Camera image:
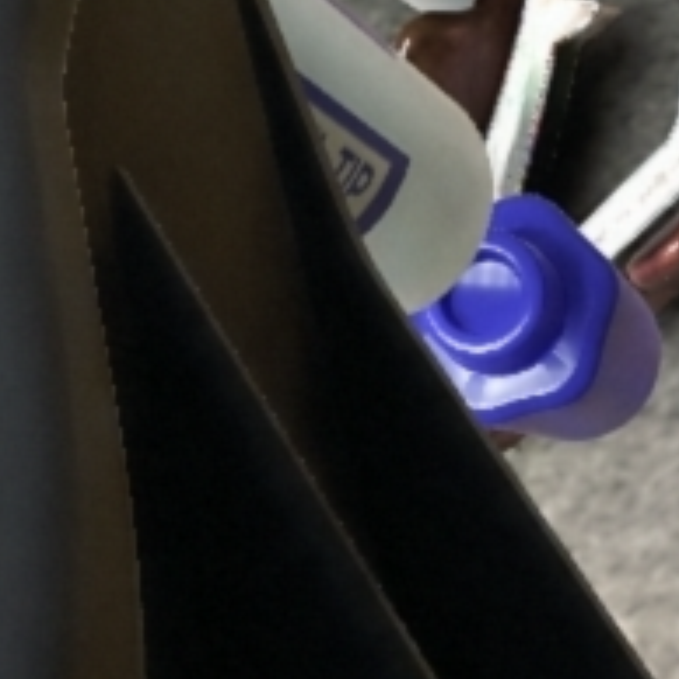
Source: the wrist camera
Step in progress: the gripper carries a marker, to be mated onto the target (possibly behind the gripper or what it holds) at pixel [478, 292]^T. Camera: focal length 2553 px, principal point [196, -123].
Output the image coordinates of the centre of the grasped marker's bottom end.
[374, 199]

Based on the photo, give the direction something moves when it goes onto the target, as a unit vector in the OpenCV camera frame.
[0.40, 0.33, 0.85]

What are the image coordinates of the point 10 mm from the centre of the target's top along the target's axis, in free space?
[439, 267]

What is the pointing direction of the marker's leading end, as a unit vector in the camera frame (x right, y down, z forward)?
[0.41, 0.36, 0.84]

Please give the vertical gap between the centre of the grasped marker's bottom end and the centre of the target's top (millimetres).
32.0 mm

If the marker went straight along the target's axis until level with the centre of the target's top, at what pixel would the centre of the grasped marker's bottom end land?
[510, 288]

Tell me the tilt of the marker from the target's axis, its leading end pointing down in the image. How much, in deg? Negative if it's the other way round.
2

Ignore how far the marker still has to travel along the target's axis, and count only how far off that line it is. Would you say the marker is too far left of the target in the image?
No
